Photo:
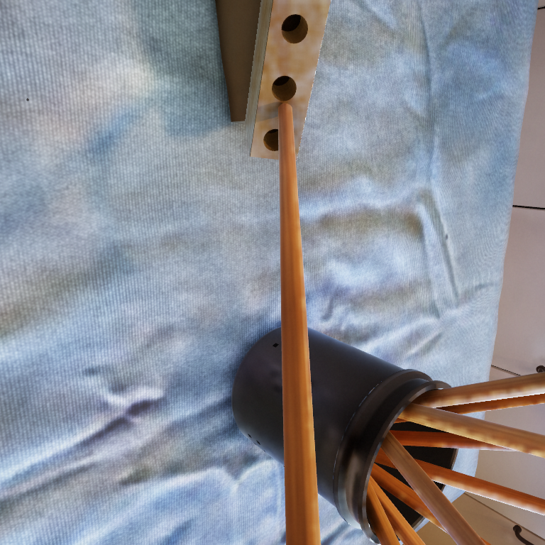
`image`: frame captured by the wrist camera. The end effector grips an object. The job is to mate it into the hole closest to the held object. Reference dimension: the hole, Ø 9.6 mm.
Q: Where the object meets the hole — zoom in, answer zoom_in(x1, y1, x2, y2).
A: zoom_in(220, 40, 340, 160)
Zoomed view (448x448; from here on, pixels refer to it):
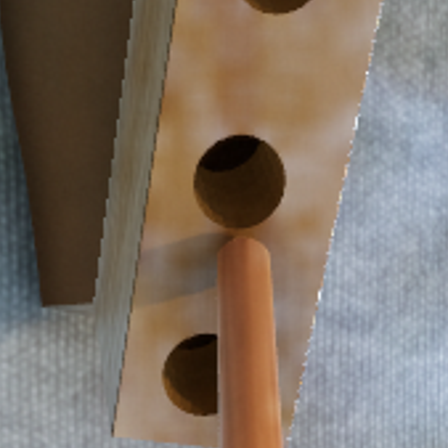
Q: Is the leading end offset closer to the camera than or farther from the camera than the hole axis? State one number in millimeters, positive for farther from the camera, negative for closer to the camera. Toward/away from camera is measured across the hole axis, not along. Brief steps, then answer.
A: Leading end at [242, 253], hole at [239, 182]
Gap along the axis ≈ 0.7 mm
Pushed straight in, it lands at [242, 251]
Its miss has a component of 65.1 px farther from the camera
Scale that way ≈ 9.4 px/mm
Offset = 65.1 / 9.4 = 6.9 mm
Final answer: 6.9
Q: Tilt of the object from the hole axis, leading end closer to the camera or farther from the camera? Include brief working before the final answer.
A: Leading end at [242, 253]
30 mm back along its center line: [251, 444]
If it were straight, that would be at [280, 371]
The difference has a component of 64.6 px farther from the camera
At about 9.73 px/mm, that's 64.6 / 9.73 = 6.6 mm
Its back end leans asin(6.6 / 30) = 13° that way, so its leading end points closer to the camera
Final answer: Closer
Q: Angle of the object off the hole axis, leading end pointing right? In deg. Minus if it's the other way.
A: 9
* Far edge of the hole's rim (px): [253, 226]
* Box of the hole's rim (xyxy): [193, 134, 285, 229]
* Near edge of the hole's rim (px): [224, 137]
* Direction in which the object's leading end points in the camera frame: [-0.01, -0.82, 0.58]
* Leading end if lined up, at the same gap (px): [240, 185]
